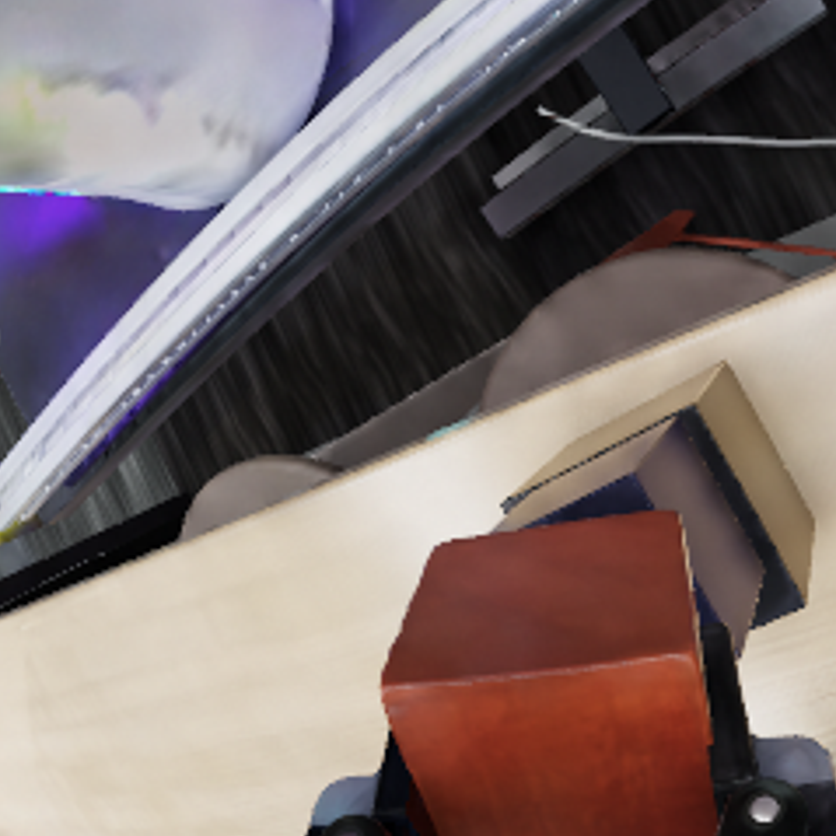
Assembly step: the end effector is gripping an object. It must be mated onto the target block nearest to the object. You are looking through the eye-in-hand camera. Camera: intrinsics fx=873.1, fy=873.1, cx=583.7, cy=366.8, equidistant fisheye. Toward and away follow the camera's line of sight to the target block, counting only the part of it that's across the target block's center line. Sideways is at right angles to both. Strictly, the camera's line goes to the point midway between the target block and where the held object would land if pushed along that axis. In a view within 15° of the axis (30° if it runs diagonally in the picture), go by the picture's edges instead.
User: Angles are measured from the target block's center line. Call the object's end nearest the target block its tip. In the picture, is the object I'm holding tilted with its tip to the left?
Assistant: Yes
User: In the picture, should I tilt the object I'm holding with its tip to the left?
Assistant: No
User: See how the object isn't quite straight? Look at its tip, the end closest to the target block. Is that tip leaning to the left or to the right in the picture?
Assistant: Left
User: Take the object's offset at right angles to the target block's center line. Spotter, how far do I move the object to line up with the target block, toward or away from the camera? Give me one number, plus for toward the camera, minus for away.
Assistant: -3.1 mm
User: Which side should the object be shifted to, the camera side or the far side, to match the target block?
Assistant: The far side, 3.1 mm.
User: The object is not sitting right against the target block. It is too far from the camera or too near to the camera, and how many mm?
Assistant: Too near to the camera, by 3.1 mm.
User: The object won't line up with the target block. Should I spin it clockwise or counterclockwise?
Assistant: Spin it 21.1° counterclockwise.
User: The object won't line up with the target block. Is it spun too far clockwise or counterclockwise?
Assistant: It's spun 21.1° too far clockwise.
